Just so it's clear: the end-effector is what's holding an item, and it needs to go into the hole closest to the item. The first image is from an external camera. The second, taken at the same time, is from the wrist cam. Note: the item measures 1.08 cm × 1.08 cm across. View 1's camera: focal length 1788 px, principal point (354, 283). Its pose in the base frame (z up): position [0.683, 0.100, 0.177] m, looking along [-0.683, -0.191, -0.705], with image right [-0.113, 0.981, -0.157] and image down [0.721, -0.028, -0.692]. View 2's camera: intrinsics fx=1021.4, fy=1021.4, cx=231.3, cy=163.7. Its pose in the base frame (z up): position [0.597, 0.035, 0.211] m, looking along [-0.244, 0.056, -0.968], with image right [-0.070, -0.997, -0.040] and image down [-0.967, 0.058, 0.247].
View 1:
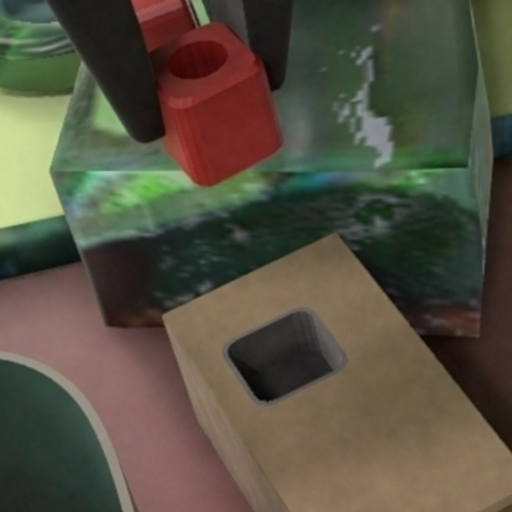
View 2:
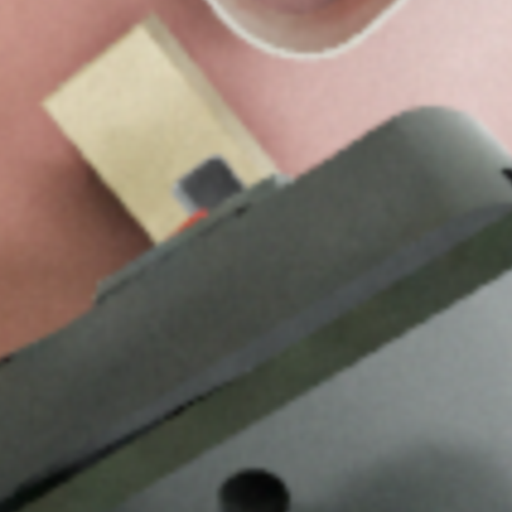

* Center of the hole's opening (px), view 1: (284, 355)
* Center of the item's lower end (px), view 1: (223, 147)
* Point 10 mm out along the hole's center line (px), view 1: (268, 298)
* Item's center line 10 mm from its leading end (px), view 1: (202, 74)
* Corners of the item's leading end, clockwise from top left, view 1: (158, 145), (244, 101), (291, 150), (202, 196)
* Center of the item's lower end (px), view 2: (201, 250)
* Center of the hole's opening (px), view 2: (212, 194)
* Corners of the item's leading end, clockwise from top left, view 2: (153, 247), (203, 205), (248, 253), (198, 294)
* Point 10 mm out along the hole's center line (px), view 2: (209, 209)
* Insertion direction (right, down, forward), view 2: [0.04, -0.25, 0.97]
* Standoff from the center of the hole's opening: 33.7 mm
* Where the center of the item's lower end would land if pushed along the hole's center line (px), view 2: (213, 193)
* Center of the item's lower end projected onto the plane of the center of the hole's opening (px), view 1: (282, 356)
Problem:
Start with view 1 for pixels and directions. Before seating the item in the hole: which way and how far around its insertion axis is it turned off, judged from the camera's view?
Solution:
counterclockwise 3.5°
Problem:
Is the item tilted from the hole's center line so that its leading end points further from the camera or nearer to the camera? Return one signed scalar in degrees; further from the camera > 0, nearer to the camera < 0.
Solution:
-0.6
